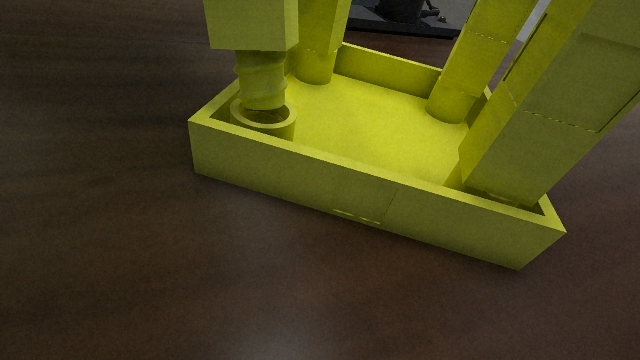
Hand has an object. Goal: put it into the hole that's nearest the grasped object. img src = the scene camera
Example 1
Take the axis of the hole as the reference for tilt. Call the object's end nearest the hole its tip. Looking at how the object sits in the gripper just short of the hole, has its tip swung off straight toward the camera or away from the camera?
Its tip has swung 12° toward the camera.
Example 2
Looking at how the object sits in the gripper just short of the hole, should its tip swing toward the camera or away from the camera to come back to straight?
Its tip should swing 12° away from the camera.
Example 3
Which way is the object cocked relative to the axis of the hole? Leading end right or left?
Right
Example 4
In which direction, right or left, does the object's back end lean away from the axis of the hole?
Left
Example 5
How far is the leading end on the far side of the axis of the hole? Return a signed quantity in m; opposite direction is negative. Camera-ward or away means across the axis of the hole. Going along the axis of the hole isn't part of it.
-0.0005
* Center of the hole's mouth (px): x=264, y=109
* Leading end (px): x=263, y=103
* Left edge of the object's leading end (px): x=241, y=104
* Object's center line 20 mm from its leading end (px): x=259, y=58
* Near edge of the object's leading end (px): x=262, y=110
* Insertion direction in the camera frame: [-0.18, 0.72, 0.67]
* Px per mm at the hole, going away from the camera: 1.1
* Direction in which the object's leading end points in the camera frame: [-0.02, 0.85, 0.52]
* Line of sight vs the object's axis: 73 degrees
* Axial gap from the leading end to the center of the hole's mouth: 0.0037 m
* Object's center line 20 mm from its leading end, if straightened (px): x=266, y=61
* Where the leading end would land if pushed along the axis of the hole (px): x=263, y=110
